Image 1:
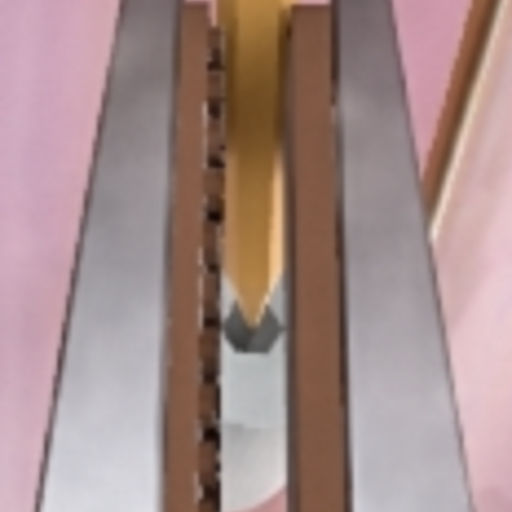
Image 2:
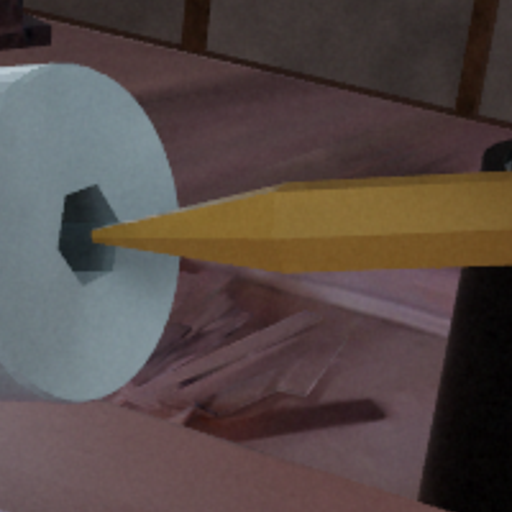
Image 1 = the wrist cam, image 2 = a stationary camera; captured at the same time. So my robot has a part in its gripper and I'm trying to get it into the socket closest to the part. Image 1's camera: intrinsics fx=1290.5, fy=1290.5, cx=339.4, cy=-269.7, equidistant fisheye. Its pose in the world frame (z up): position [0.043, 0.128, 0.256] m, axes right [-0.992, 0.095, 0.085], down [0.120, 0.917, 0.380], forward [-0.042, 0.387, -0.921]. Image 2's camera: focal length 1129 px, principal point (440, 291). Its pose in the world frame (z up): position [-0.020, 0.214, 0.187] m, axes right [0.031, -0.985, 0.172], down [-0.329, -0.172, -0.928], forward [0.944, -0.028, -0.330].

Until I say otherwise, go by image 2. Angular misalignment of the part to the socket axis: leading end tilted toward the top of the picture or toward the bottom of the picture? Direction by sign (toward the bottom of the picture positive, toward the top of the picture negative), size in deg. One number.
2

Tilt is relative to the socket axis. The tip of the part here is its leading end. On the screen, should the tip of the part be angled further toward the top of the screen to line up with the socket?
Yes

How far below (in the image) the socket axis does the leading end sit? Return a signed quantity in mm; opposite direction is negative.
0.1

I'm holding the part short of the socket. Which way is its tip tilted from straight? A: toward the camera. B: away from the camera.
A

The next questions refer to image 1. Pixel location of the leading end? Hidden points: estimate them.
(251, 325)

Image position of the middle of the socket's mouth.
(250, 327)

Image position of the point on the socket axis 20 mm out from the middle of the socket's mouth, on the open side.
(284, 240)

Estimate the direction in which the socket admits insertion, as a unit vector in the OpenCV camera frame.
[-0.22, 0.78, 0.59]

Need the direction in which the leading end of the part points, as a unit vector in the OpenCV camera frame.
[-0.06, 0.80, 0.60]

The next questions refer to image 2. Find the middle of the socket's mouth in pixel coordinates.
(89, 234)

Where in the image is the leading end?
(94, 235)

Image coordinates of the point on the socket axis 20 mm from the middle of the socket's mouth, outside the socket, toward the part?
(352, 231)

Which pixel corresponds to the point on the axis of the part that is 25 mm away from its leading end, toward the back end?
(446, 220)

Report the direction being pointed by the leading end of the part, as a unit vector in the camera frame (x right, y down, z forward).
[-0.98, 0.03, 0.18]

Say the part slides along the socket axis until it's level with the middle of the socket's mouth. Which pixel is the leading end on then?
(89, 235)

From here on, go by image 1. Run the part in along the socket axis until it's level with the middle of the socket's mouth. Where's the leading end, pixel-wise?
(251, 326)

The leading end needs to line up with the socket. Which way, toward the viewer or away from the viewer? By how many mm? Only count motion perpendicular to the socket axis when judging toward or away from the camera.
Toward, 0.1 mm

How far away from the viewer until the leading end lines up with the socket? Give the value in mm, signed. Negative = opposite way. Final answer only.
-0.1
